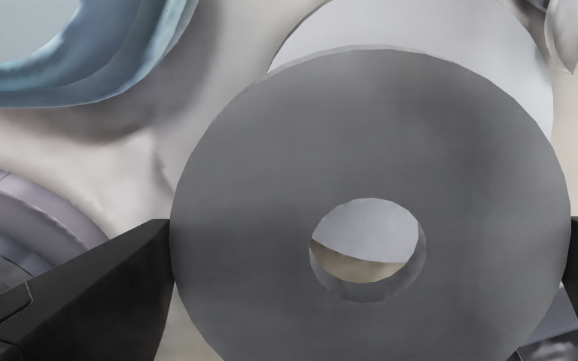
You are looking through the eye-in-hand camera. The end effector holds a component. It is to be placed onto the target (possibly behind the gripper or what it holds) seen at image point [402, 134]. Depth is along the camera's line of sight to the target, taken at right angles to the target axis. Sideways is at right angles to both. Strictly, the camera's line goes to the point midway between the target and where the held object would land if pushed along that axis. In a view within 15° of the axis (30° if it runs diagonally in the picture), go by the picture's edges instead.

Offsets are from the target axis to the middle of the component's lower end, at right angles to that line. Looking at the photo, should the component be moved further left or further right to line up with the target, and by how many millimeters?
Further right, 16 mm

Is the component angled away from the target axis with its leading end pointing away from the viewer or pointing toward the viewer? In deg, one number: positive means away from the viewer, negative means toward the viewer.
+3

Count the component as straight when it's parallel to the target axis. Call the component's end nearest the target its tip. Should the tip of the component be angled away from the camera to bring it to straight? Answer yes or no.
no

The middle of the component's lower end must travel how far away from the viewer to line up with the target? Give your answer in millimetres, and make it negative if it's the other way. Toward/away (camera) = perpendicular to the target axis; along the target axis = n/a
-4

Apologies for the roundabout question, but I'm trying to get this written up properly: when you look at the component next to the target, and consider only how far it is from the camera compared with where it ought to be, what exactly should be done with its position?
Move it closer to the camera
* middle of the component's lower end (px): (363, 234)
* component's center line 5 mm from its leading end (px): (366, 246)
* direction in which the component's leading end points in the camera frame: [0.02, -0.34, 0.94]
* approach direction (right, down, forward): [0.01, -0.38, 0.92]
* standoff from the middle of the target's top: 36 mm
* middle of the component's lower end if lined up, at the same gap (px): (434, 191)
